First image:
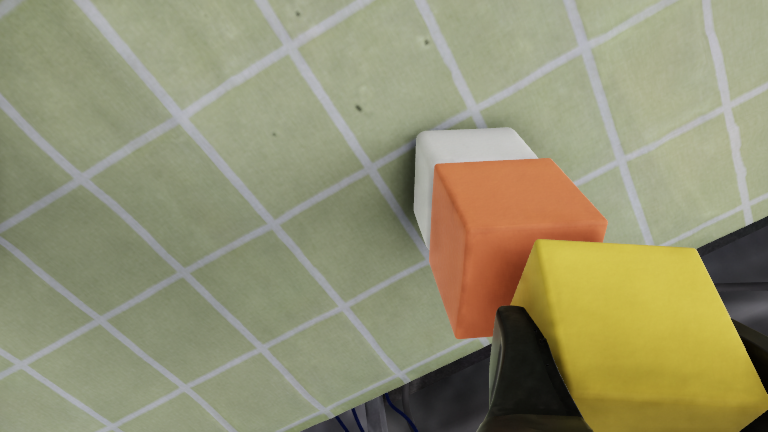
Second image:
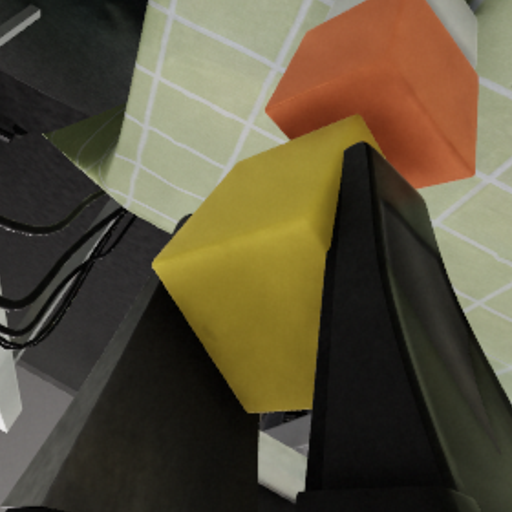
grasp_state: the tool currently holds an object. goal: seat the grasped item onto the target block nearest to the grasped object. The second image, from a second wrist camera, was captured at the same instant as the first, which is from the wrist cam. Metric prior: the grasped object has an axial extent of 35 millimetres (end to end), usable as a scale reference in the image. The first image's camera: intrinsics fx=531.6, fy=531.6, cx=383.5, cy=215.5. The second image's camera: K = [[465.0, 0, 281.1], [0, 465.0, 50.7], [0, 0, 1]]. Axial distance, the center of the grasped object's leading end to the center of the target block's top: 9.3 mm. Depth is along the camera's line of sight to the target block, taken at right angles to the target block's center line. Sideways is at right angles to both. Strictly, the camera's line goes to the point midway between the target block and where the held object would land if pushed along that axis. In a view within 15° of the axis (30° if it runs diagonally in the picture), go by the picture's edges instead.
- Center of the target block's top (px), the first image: (529, 284)
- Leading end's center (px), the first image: (589, 288)
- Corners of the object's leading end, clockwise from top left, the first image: (534, 236), (697, 245), (635, 331), (501, 324)
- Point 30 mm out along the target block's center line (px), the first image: (581, 378)
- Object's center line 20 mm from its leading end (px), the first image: (612, 367)
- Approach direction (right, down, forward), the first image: [-0.13, -0.52, 0.84]
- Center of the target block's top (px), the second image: (363, 143)
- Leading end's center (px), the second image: (330, 200)
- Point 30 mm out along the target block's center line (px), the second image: (330, 265)
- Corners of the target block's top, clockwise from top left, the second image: (260, 111), (386, 57), (477, 178), (346, 207)
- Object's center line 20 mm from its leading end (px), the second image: (302, 262)
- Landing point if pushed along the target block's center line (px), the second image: (340, 169)
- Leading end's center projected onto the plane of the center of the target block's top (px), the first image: (572, 264)
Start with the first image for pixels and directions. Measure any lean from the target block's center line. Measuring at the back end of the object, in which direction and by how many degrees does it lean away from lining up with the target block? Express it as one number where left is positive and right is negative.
+15°
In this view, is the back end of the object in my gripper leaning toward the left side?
Yes
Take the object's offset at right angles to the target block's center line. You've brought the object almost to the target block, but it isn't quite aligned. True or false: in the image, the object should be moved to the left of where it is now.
True
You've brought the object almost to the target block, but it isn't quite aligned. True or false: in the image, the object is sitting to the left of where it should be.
False
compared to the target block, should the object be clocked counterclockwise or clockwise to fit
counterclockwise
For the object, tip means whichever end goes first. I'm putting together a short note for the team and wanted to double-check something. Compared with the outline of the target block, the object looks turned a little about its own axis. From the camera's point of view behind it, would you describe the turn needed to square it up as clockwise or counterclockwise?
Counterclockwise
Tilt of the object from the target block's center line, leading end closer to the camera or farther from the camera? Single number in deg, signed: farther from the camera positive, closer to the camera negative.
-7
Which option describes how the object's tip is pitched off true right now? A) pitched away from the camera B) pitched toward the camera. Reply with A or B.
B
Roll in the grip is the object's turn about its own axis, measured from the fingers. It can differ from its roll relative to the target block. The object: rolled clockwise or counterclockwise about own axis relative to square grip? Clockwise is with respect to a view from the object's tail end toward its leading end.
Clockwise
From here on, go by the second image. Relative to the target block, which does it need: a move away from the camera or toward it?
toward
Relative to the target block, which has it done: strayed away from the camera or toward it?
away
